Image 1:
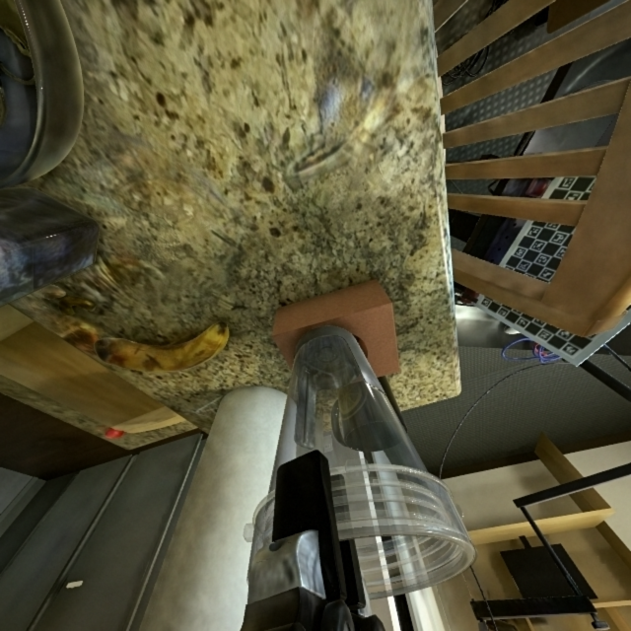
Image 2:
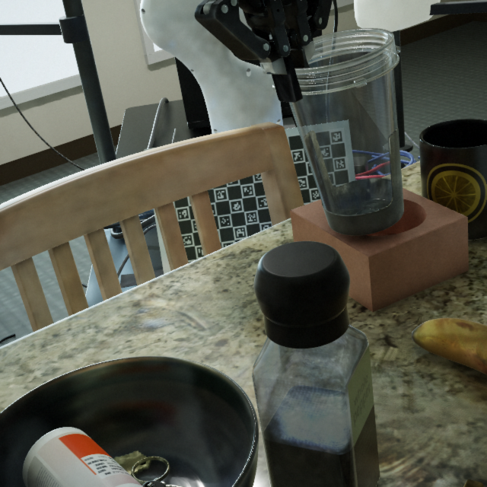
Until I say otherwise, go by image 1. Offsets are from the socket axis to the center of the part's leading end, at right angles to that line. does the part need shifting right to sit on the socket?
yes
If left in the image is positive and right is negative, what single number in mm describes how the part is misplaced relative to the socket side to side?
+6.9 mm
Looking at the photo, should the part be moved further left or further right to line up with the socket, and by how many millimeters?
Further right, 6.9 mm
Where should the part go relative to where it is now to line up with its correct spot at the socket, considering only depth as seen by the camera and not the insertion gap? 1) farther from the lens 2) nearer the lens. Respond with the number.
1
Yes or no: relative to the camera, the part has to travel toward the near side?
No
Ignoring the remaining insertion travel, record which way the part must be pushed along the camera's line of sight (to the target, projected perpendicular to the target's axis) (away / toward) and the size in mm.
Away, 19.0 mm
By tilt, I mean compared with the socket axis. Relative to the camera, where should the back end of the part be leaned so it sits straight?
Away from the camera
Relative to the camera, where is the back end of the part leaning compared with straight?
Toward the camera
